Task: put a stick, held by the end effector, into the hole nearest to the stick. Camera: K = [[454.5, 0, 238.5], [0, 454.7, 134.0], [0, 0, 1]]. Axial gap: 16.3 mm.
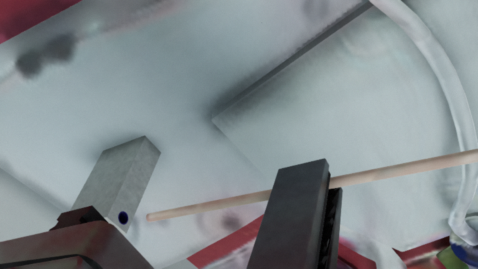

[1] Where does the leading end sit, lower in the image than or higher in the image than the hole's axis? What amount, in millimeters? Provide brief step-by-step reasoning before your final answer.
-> Leading end at (148, 217), hole at (123, 217)
Gap along the axis ≈ 16.3 mm
Pushed straight in, it lands at (124, 222)
Its miss has a component of 5.1 px down in the image
Scale that way ≈ 2.03 px/mm
Offset = 5.1 / 2.03 = 2.5 mm
Answer: Lower, 2.5 mm
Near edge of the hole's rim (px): (119, 218)
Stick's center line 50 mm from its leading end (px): (235, 201)
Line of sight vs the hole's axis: 44°
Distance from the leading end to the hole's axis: 2.5 mm
